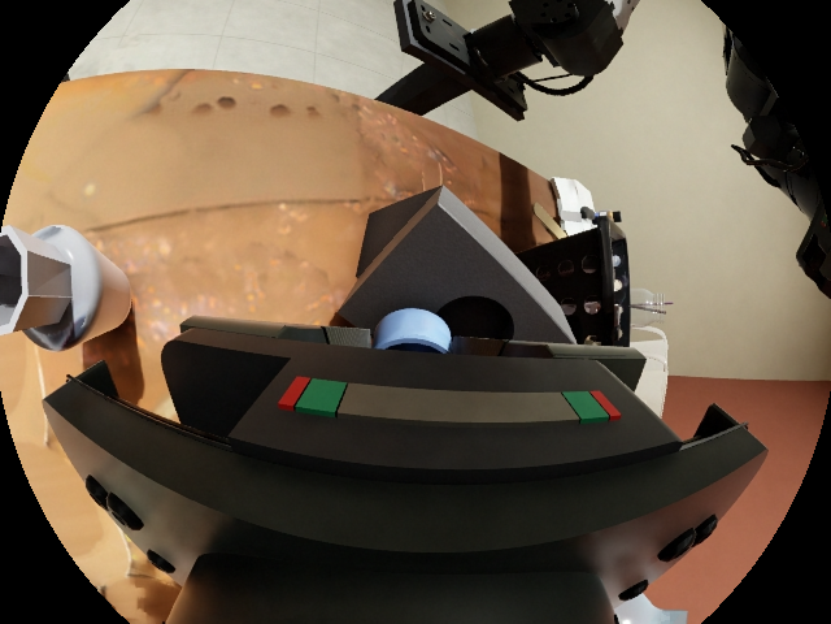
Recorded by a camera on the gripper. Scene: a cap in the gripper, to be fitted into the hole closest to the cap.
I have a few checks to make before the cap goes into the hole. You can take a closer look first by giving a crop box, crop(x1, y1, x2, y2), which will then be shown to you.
crop(250, 140, 580, 470)
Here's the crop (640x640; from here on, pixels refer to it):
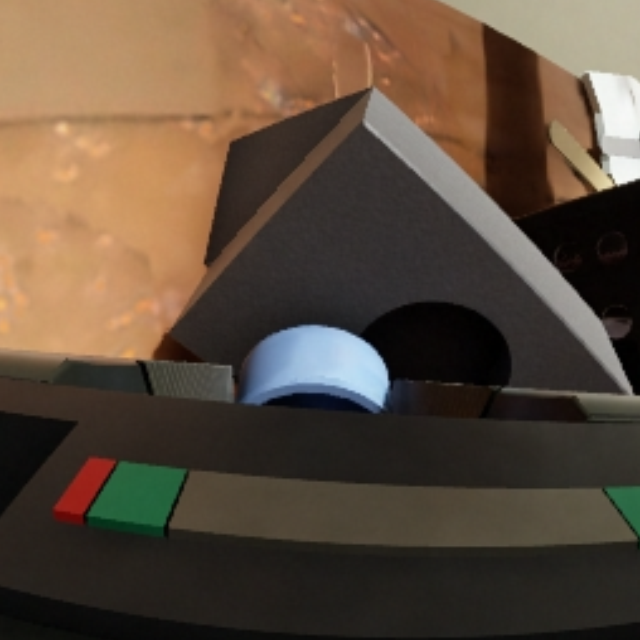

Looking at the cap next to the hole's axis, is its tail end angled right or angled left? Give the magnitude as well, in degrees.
right, 6.8 degrees

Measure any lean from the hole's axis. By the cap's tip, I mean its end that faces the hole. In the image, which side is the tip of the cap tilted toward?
Left

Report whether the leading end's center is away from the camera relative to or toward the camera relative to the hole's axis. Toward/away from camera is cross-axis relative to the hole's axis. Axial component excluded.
away

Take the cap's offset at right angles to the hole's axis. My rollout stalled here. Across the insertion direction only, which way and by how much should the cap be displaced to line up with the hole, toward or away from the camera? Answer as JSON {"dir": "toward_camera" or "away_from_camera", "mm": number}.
{"dir": "toward_camera", "mm": 3.8}
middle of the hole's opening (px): (430, 372)
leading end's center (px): (314, 381)
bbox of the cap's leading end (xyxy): [242, 322, 385, 431]
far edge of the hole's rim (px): (419, 431)
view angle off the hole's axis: 38.5 degrees
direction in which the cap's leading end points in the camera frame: [0.02, -0.59, 0.81]
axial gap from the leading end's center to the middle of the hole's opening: 2.4 mm
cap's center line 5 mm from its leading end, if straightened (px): (310, 396)
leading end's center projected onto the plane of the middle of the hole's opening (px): (315, 374)
